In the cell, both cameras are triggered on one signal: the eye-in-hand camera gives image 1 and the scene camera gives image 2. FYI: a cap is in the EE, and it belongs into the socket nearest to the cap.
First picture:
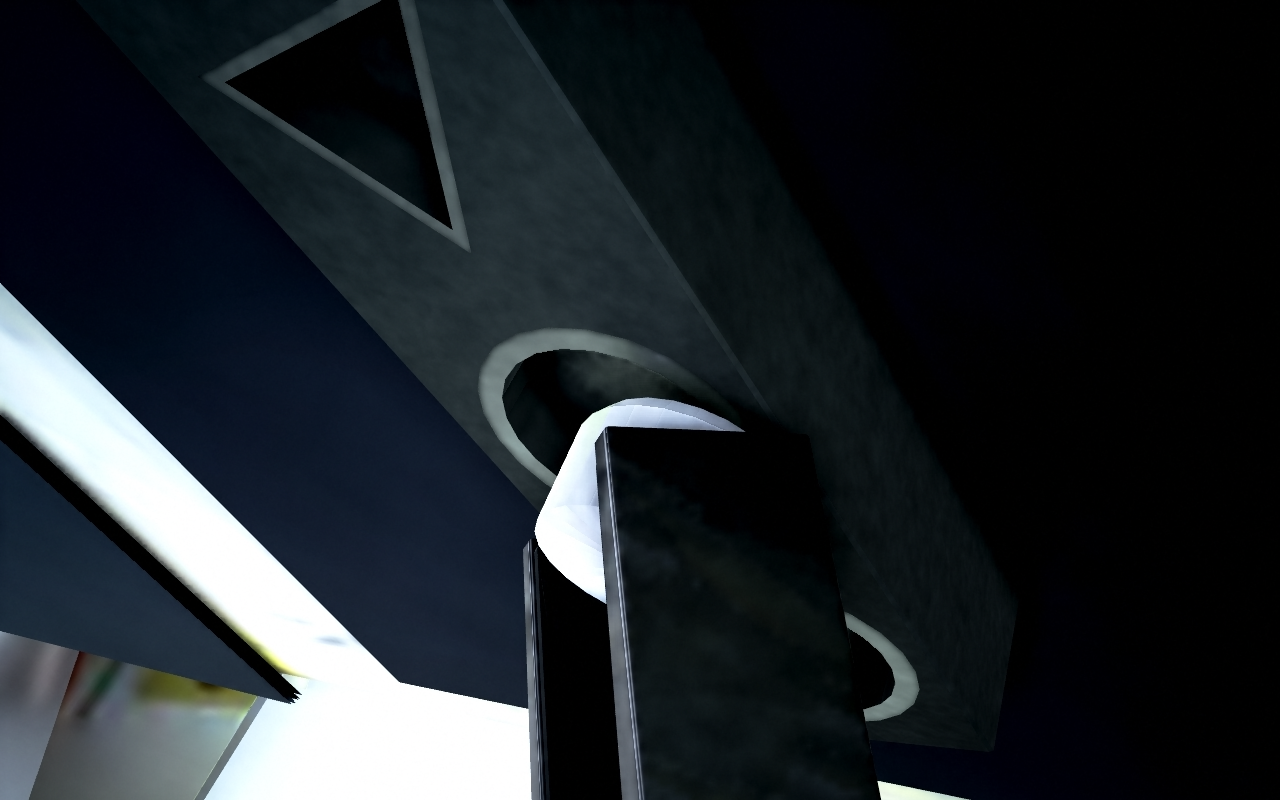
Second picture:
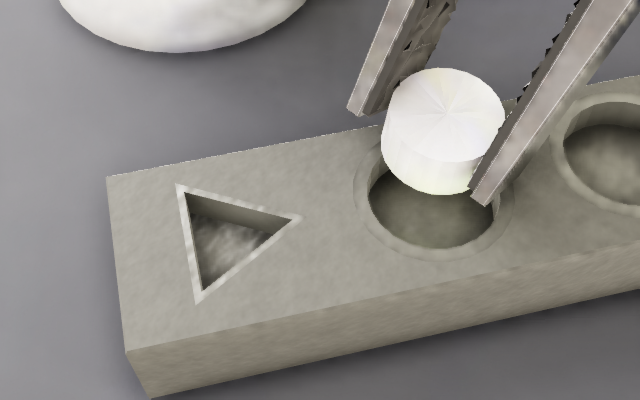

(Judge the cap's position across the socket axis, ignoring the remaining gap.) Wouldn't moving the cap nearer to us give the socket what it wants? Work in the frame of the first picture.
No

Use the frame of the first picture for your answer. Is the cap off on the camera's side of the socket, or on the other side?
the camera's side

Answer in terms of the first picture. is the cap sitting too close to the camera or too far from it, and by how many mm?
too close to the camera, 4.9 mm

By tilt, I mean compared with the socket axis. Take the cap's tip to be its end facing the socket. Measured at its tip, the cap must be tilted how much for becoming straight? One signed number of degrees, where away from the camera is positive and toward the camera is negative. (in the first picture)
+4°

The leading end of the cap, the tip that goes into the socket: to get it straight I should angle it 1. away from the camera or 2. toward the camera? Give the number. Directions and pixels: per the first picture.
1

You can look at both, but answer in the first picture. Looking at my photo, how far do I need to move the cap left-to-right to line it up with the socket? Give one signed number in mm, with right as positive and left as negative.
-9.8 mm
